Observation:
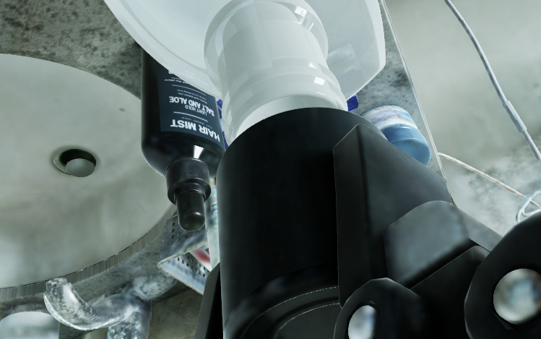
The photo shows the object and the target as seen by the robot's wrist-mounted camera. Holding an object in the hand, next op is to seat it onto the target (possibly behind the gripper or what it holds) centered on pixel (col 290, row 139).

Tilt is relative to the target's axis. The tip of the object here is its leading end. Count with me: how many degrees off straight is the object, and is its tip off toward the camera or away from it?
4.9 degrees, away from the camera.
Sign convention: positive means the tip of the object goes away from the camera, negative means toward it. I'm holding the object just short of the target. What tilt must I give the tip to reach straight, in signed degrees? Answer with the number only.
-4.9
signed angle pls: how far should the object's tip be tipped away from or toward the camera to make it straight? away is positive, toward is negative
-4.9°
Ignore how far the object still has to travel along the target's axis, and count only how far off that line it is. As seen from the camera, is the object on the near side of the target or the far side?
near
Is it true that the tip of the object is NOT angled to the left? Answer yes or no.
yes
